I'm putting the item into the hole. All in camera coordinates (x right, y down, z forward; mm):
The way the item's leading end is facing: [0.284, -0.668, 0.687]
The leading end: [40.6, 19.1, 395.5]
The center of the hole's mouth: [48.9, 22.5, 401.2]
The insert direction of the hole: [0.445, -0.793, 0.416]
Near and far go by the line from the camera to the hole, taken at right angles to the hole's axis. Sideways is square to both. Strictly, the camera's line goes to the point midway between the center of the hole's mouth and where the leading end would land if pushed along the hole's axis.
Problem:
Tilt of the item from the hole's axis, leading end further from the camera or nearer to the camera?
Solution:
Further
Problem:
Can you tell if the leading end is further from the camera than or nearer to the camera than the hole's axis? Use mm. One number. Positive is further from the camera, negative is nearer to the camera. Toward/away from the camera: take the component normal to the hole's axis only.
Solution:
-6
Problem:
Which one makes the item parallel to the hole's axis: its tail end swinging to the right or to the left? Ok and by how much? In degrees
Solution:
Left, 7°
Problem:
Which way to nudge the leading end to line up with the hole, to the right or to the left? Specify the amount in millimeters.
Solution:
Right, 8 mm
